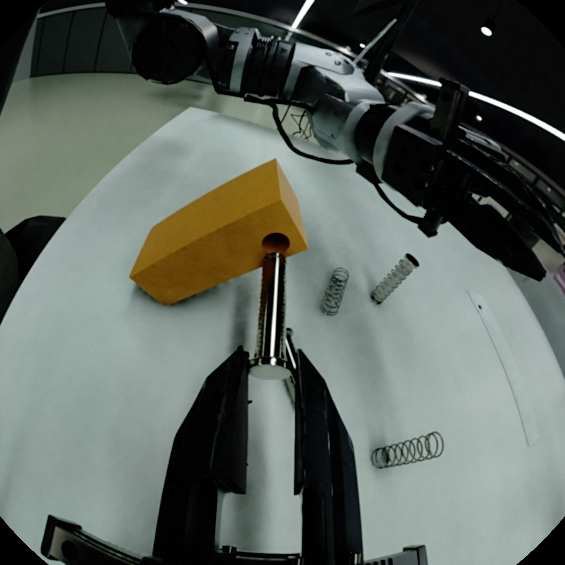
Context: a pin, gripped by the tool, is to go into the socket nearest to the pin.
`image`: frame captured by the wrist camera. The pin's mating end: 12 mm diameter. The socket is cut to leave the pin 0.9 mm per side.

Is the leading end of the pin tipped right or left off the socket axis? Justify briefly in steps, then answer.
Leading end at (274, 260)
50 mm back along its center line: (269, 353)
If it were straight, that would be at (281, 352)
The difference has a component of 11.2 px left
At about 2.63 px/mm, that's 11.2 / 2.63 = 4.3 mm
Its rear end leans asin(4.3 / 50) = 5° that way, so its leading end points right
Answer: right
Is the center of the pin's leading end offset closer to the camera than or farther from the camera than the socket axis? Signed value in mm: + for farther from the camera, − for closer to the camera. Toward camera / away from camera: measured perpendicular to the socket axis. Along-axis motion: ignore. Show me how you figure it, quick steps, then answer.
Leading end at (274, 260), socket at (275, 244)
Gap along the axis ≈ 2.7 mm
Pushed straight in, it lands at (274, 257)
Its miss has a component of 12.9 px farther from the camera
Scale that way ≈ 1.5 px/mm
Offset = 12.9 / 1.5 = 8.6 mm
Answer: 8.6
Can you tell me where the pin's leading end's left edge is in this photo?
(263, 260)
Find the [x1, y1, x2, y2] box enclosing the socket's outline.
[261, 232, 289, 254]
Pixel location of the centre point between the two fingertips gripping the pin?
(269, 352)
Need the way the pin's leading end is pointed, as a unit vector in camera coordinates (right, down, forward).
[0.02, -0.76, 0.65]
